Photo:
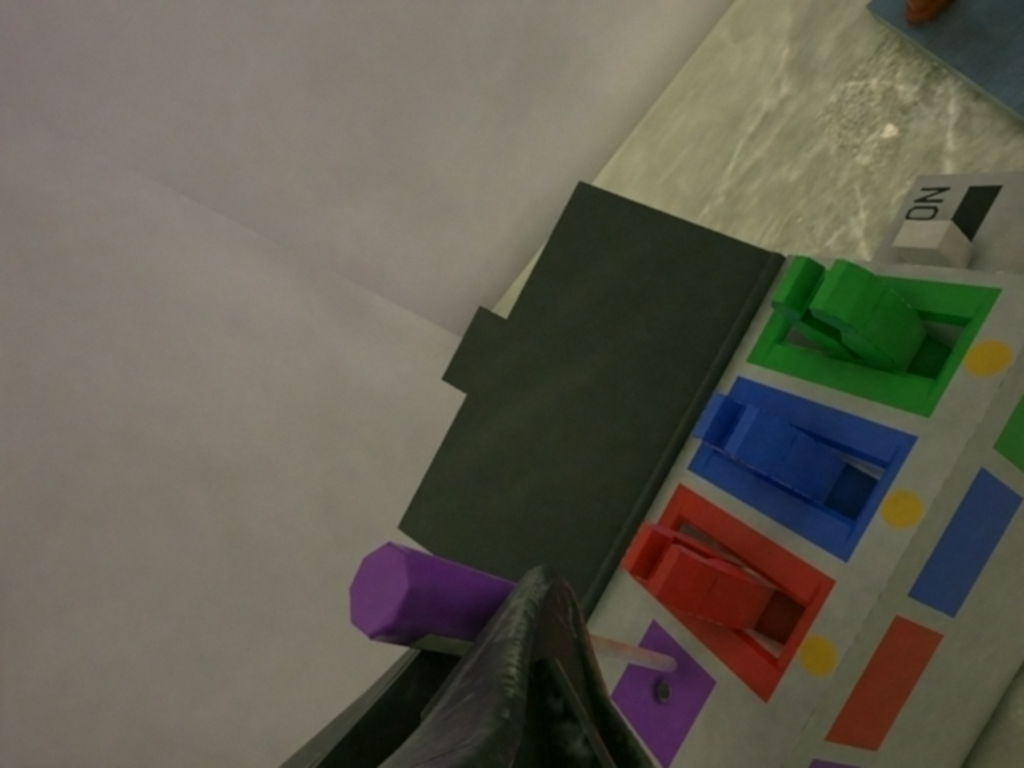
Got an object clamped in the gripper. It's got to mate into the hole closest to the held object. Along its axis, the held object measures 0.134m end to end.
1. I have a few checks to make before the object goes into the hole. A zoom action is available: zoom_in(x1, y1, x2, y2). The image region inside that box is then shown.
zoom_in(590, 590, 730, 730)
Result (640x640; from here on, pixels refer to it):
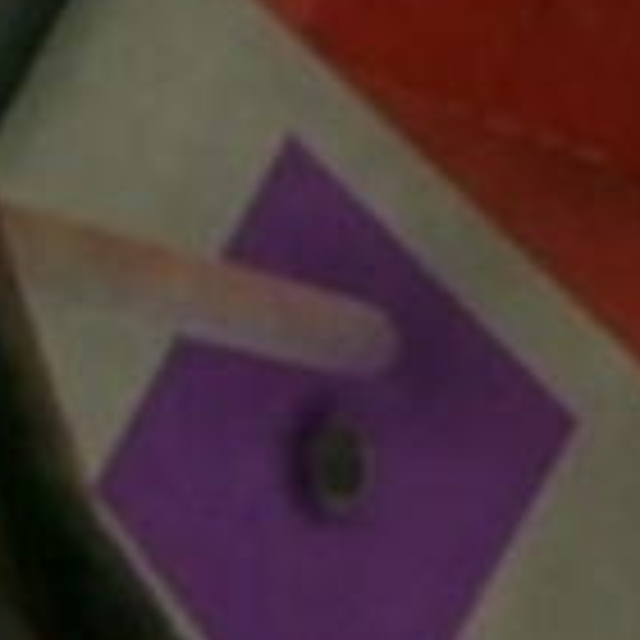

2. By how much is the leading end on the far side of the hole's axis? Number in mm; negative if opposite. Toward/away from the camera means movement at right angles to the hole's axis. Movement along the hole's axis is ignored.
-8.0

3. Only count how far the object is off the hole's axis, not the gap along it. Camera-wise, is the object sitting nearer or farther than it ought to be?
nearer

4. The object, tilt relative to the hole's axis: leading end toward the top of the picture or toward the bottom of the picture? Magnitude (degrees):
0 degrees

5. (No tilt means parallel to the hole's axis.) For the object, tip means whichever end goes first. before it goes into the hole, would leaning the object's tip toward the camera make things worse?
no

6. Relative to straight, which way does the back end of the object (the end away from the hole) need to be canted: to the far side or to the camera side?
Far side

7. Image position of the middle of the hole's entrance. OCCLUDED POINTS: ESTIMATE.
[316, 458]

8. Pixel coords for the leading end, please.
[383, 345]

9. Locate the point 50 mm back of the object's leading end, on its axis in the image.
[44, 256]

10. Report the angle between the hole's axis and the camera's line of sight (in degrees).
41 degrees

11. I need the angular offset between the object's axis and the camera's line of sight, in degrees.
24 degrees

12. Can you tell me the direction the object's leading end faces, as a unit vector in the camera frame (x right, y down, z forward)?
[0.60, 0.43, 0.68]

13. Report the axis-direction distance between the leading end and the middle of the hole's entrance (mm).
3.2 mm

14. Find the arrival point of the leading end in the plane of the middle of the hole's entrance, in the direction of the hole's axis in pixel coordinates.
[412, 353]

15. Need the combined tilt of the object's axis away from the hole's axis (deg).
16 degrees
